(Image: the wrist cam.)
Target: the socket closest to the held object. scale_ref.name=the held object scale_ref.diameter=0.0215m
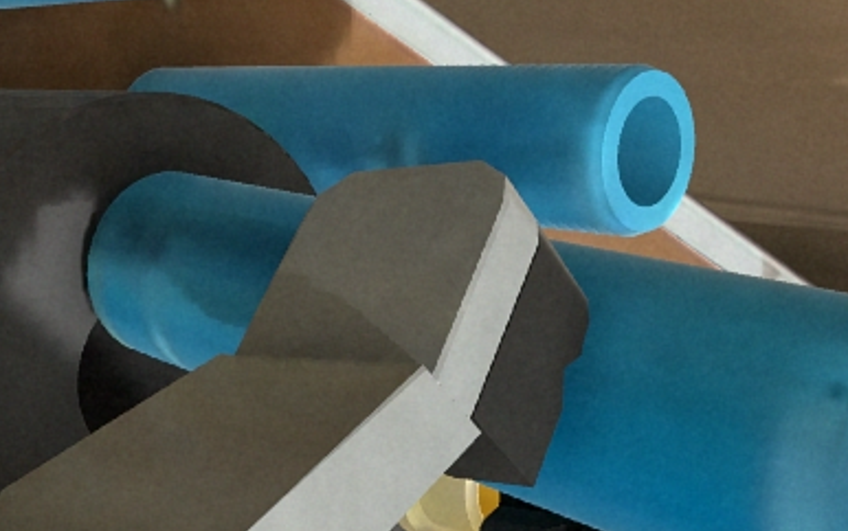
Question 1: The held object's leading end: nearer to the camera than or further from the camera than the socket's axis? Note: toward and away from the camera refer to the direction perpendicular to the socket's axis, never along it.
nearer
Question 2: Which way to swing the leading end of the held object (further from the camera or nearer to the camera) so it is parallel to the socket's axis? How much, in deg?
nearer, 1°
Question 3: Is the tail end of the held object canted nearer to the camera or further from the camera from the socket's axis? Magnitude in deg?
nearer, 1°
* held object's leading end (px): (164, 262)
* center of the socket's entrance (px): (155, 372)
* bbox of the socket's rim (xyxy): [77, 280, 226, 462]
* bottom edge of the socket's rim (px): (133, 462)
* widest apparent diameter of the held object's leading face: 183 px
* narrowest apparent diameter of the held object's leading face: 147 px
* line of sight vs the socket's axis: 38°
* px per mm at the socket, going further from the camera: 6.5
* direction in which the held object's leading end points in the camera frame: [-0.59, -0.17, 0.79]
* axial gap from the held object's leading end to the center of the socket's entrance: 3 mm
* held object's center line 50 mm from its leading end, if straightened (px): (505, 326)
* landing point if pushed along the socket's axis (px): (149, 260)
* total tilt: 3°
